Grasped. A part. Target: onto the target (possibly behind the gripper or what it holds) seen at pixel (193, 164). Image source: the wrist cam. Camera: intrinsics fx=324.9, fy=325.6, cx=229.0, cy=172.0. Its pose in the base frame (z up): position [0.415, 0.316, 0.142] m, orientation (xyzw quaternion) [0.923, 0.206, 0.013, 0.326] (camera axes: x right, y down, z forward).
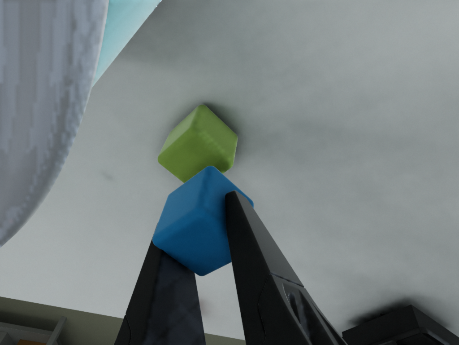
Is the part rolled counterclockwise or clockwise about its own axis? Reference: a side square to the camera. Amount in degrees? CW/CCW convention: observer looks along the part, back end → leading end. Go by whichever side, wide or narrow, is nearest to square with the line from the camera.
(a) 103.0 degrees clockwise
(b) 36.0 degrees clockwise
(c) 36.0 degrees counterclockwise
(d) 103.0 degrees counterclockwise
b
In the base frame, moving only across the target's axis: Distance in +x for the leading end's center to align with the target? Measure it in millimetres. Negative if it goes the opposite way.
-11
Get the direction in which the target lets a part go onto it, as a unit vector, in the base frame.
[0.00, 0.00, -1.00]
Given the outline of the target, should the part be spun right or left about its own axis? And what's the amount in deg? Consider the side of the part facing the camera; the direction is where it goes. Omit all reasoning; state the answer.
Left, 1.6 degrees
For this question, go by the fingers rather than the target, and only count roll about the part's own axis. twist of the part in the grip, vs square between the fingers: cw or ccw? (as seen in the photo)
ccw
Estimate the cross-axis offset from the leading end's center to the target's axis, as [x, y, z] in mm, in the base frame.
[-10.6, -2.2, 0.0]
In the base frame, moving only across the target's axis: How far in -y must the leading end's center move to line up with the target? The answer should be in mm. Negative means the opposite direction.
2
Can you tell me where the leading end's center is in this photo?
(211, 197)
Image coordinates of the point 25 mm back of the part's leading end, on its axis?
(200, 246)
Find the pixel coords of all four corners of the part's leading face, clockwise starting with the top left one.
(167, 193), (211, 161), (255, 201), (211, 227)
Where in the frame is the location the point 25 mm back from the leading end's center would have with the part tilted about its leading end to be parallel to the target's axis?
(200, 245)
